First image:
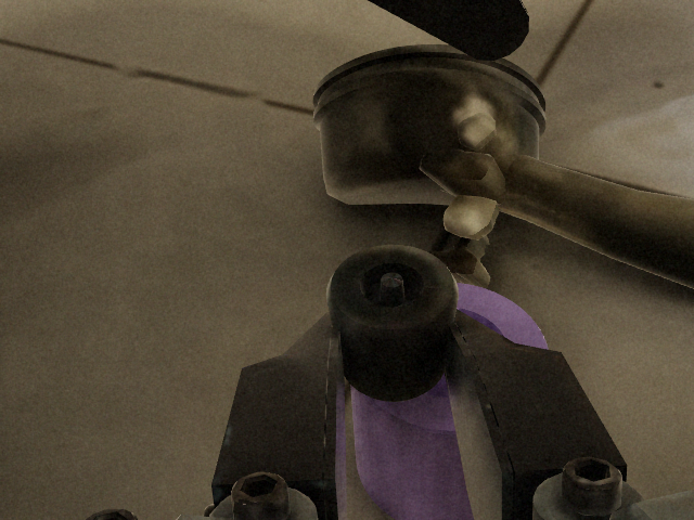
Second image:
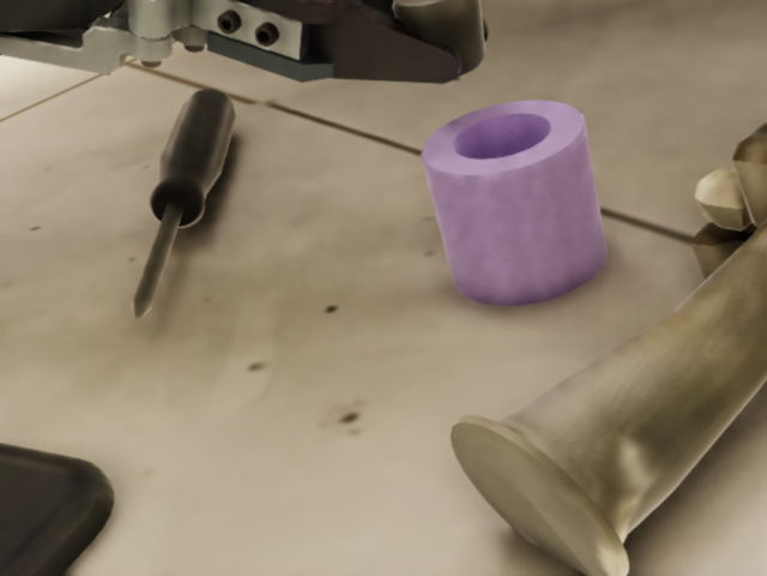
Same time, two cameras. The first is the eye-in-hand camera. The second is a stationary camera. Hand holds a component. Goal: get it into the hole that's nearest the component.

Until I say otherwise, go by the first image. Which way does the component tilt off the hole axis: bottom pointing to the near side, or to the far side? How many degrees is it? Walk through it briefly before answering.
If it were straight, the component would be seen about 40° from end-on
It's seen about 41° from end-on
Its top leans 41 - 40 = 1° to the far side, so its bottom points to the near side
Answer: 1° to the near side

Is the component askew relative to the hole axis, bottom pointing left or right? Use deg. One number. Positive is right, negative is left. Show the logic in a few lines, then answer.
Bottom at (393, 364)
20 mm back along its center line: (391, 278)
If it were straight, that would be at (391, 279)
The difference has a component of 0.1 px left
At about 6.53 px/mm, that's 0.1 / 6.53 = 0.0 mm
Its top leans asin(0.0 / 20) = 0° that way
Answer: 0

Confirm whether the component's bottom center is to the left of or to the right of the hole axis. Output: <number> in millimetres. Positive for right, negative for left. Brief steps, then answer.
Bottom at (393, 364), hole at (448, 349)
Gap along the axis ≈ 13.4 mm
Pushed straight in, it lands at (394, 413)
Its miss has a component of 52.7 px left
Scale that way ≈ 5.36 px/mm
Offset = 52.7 / 5.36 = 9.8 mm
Answer: -9.8

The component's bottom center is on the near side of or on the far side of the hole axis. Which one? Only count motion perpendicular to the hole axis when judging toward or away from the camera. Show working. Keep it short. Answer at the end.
The first image: bottom at (393, 364), hole at (448, 349)
The second image: bottom at (450, 66), hole at (501, 135)
Let g be the gap along the axis, d the offset away from the first image's camera, and s the offset to the right in the first image
s ≈ -9.8 mm
In the first image it looks -3.2 mm out along the axis: 0.66 g + 0.75 d + 0.03 s = -3.2
In the second image it looks 18.9 mm out along the axis: 0.91 g - 0.21 d - 0.35 s = 18.9
Solving: g = 13.4 mm, d = -15.7 mm
Answer: Near side
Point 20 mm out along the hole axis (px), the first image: (452, 274)
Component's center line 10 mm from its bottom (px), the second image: (441, 26)
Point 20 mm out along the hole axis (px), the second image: (484, 55)
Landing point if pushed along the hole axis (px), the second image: (462, 116)
